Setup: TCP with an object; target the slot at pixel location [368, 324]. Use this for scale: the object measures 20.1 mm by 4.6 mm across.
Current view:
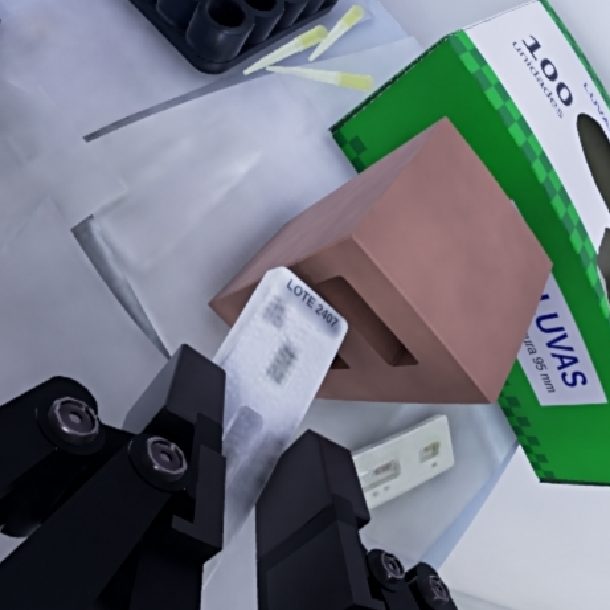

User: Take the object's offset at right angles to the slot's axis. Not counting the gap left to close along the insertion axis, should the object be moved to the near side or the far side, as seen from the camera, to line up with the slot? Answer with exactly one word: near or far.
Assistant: far
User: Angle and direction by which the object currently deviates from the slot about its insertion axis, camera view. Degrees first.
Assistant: 7° clockwise
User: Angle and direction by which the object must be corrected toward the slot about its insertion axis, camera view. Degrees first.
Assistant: 7° counterclockwise
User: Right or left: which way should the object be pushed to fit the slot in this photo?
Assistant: It should be pushed to the right.
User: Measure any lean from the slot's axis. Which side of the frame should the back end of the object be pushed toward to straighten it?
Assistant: Left
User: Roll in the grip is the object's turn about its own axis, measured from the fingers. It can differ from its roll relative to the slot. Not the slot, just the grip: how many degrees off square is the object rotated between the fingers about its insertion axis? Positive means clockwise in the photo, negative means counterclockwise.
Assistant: 5°
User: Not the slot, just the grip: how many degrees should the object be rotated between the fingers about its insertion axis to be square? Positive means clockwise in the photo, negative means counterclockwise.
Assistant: -5°
